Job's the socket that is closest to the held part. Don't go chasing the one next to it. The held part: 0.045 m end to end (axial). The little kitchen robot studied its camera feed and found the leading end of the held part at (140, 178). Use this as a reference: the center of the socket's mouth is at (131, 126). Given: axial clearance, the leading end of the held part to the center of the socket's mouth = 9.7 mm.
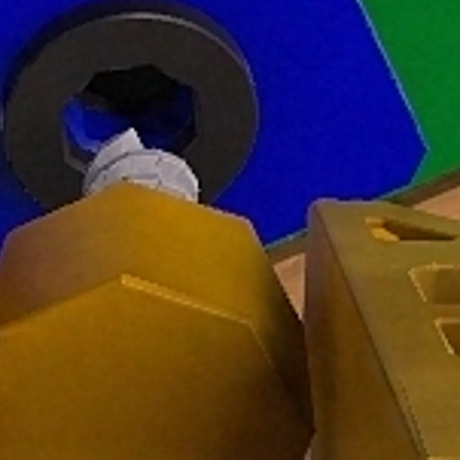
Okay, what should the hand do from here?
Tilt the held part's back end 5.1° right and 10.9° to the far side, pivoting on its leading end. Shift the held part 0.9 mm to the far side. Then guide it straight in.

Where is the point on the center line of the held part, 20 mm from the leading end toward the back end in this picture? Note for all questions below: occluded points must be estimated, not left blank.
(137, 282)

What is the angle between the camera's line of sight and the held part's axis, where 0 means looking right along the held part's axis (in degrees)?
24.4

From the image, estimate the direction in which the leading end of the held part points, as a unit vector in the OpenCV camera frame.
[0.02, -0.26, 0.96]

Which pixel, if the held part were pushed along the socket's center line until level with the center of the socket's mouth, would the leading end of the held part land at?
(129, 119)

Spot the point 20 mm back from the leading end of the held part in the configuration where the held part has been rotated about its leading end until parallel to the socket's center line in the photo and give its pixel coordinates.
(166, 318)
